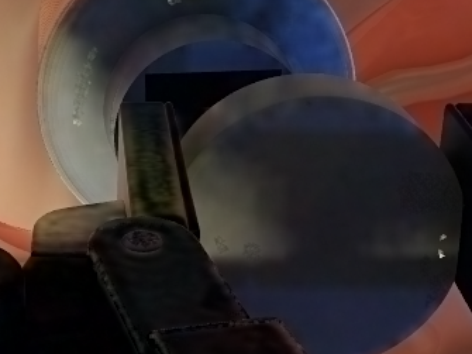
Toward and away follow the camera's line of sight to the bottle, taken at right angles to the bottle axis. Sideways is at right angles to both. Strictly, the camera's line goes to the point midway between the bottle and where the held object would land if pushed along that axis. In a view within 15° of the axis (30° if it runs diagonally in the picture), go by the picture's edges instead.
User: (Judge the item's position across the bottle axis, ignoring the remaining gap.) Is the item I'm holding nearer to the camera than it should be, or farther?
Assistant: It's farther than it should be.
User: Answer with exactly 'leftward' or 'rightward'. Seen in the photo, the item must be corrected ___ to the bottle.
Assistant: leftward
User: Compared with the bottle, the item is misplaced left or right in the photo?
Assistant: Right
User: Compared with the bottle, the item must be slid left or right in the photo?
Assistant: Left
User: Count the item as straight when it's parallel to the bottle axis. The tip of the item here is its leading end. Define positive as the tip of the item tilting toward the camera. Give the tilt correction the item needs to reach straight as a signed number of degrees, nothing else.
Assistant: -2
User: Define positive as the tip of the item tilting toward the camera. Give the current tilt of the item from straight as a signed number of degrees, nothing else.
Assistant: 2
